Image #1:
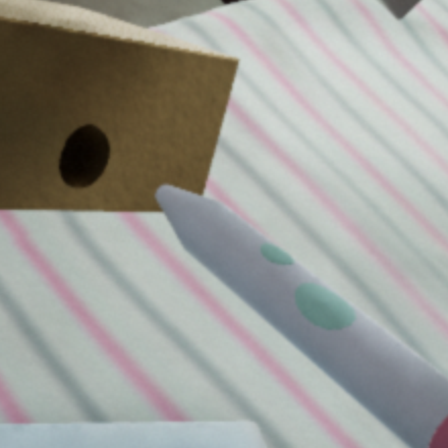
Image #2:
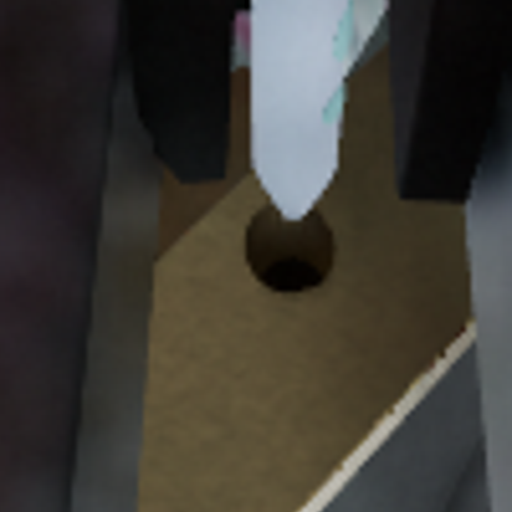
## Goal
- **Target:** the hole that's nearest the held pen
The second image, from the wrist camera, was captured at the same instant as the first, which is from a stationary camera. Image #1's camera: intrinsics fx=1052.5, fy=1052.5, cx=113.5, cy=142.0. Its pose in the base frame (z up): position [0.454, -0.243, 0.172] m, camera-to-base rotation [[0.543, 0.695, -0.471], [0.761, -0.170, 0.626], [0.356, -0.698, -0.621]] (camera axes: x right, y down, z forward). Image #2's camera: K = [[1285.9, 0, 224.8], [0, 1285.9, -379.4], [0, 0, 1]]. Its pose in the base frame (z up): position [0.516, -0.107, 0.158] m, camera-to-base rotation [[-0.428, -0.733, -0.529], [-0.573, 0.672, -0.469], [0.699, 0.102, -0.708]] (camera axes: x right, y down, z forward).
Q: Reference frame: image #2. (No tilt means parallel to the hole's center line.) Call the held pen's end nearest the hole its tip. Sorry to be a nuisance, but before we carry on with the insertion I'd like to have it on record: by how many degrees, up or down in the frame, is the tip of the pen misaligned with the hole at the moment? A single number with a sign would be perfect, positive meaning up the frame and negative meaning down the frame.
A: -11°
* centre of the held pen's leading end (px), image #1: (163, 193)
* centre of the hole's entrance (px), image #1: (85, 156)
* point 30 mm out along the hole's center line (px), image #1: (209, 216)
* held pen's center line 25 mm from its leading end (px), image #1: (258, 271)
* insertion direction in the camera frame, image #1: [-0.65, -0.29, 0.71]
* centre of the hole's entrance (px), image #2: (289, 246)
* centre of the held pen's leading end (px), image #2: (293, 206)
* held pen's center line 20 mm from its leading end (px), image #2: (296, 120)
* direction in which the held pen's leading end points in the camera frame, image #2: [0.02, 0.75, 0.66]
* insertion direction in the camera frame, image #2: [0.05, 0.60, 0.80]
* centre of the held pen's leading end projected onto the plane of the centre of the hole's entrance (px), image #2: (295, 244)
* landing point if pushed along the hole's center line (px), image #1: (82, 154)
